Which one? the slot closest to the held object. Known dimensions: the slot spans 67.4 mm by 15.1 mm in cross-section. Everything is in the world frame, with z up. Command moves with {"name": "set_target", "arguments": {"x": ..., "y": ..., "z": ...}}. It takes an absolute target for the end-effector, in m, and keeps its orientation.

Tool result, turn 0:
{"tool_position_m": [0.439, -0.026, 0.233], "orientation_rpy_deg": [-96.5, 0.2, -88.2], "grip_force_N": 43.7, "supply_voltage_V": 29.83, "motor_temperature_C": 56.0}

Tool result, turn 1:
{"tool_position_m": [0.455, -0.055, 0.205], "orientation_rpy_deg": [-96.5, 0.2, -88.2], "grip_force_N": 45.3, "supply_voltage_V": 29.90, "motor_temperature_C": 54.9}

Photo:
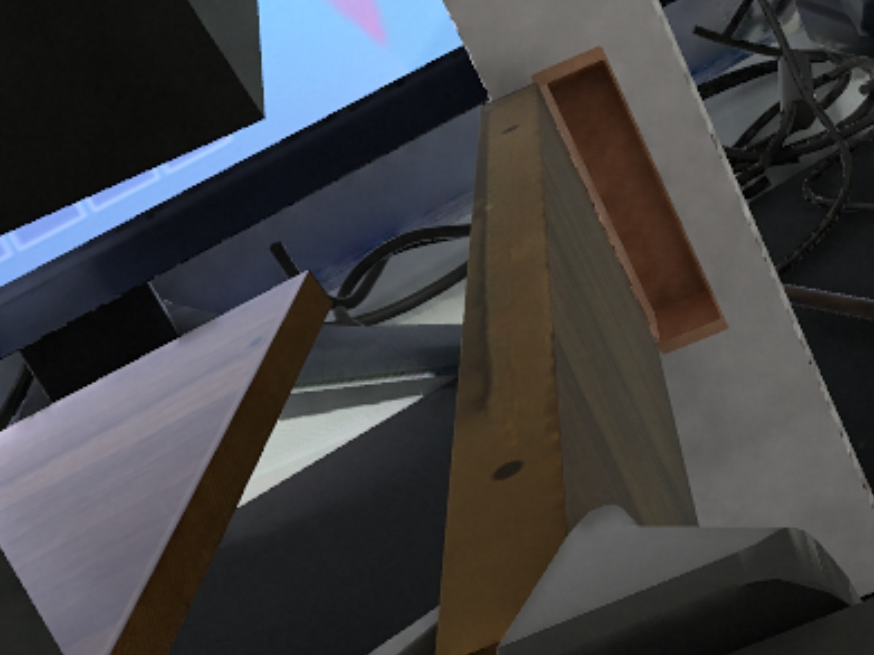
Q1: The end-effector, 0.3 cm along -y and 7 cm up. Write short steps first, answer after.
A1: Now at [0.455, -0.055, 0.205]
Move by [0.000, -0.003, 0.070]
x: 0.455 + 0.000 = 0.455
y: -0.055 - 0.003 = -0.058
z: 0.205 + 0.070 = 0.275
=> {"name": "set_target", "arguments": {"x": 0.455, "y": -0.058, "z": 0.275}}
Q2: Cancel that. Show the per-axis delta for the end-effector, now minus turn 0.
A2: [0.016, -0.029, -0.028]
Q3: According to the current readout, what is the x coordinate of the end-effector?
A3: 0.455 m
